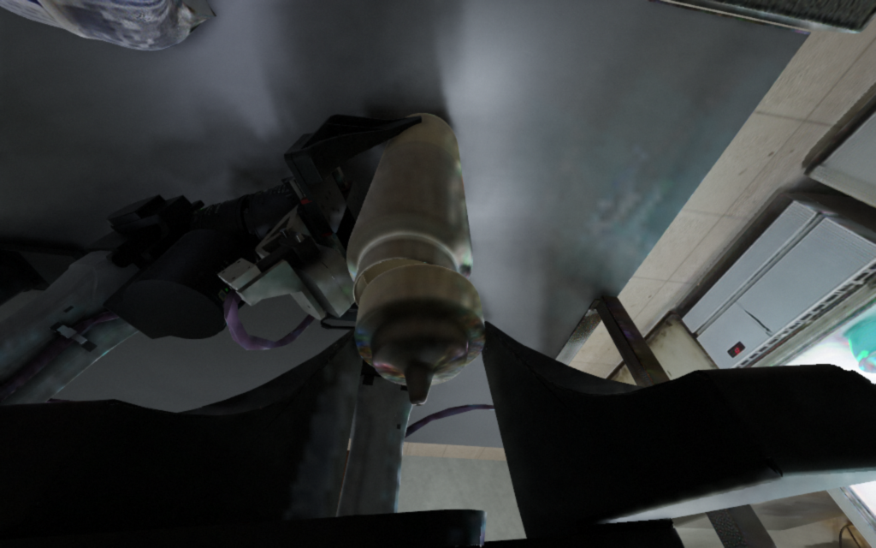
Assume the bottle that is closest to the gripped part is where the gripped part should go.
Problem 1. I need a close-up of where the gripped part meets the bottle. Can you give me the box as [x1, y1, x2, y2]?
[310, 190, 560, 440]
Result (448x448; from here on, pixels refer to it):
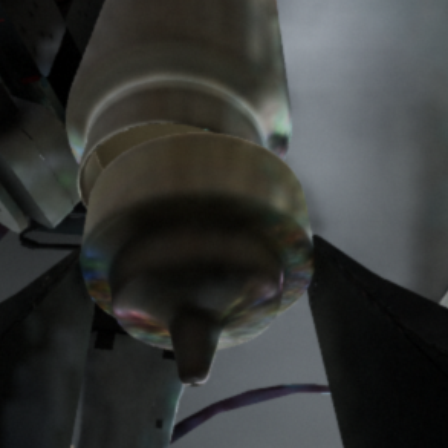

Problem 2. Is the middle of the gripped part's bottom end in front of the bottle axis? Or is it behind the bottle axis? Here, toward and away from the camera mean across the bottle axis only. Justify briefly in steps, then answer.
Leading end at x=198, y=213, bottle at x=172, y=195
Gap along the axis ≈ 4.7 mm
Pushed straight on, it lands at x=199, y=201
Its miss has a component of 3.9 px away from the viewer
Scale that way ≈ 2.49 px/mm
Offset = 3.9 / 2.49 = 1.6 mm
So: behind

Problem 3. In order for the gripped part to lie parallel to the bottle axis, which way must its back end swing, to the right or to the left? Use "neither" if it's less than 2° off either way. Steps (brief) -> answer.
Leading end at x=198, y=213
30 mm back along its center line: x=199, y=309
If it were straight, that would be at x=192, y=309
The difference has a component of 7.1 px to the right
At about 4.27 px/mm, that's 7.1 / 4.27 = 1.7 mm
Its back end leans asin(1.7 / 30) = 3° that way, so its leading end points to the left
So: left

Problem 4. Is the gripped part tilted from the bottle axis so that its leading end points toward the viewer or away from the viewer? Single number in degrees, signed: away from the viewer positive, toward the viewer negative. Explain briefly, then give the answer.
Leading end at x=198, y=213
30 mm back along its center line: x=199, y=309
If it were straight, that would be at x=192, y=309
The difference has a component of 0.5 px away from the viewer
At about 2.43 px/mm, that's 0.5 / 2.43 = 0.2 mm
Its back end leans asin(0.2 / 30) = 0° that way
So: 0

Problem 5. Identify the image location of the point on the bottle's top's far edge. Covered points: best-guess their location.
x=168, y=255

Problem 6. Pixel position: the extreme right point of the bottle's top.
x=266, y=203

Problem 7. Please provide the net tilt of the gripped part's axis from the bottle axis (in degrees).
3°
